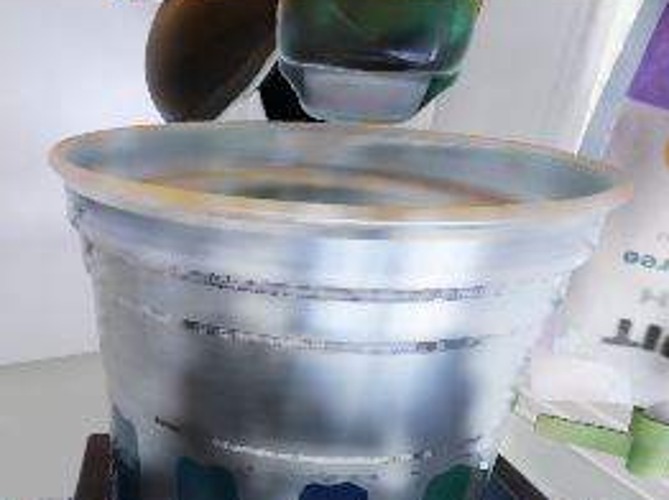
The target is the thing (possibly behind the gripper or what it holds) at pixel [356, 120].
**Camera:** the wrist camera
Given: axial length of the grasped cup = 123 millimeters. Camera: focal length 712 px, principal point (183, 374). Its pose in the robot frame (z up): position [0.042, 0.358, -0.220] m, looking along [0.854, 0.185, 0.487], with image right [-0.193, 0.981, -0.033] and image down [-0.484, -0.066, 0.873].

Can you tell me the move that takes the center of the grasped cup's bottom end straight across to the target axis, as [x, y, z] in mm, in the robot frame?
[-3.4, 4.0, 0.0]
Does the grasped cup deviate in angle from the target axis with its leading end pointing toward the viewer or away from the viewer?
away
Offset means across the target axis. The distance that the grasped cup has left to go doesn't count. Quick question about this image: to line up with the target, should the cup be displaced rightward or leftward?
It should be displaced rightward.
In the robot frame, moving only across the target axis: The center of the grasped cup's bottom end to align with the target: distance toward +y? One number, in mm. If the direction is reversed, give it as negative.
4.0
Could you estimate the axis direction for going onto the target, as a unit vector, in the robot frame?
[0.00, 0.00, -1.00]
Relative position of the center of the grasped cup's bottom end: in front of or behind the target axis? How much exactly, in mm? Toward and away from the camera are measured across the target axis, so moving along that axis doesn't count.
Can't tell exactly from this view: somewhere between 6.0 mm in front and 6.0 mm behind. I'd look again from closer, or from another side.
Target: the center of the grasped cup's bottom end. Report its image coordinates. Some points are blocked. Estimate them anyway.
(323, 149)
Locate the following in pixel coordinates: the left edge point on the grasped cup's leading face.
(65, 134)
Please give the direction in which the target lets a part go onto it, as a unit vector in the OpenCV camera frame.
[0.03, -0.87, -0.49]
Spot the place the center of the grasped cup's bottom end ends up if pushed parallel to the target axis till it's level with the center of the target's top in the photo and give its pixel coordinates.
(327, 116)
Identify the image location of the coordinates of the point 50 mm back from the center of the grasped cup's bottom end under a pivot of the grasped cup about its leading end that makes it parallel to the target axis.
(292, 392)
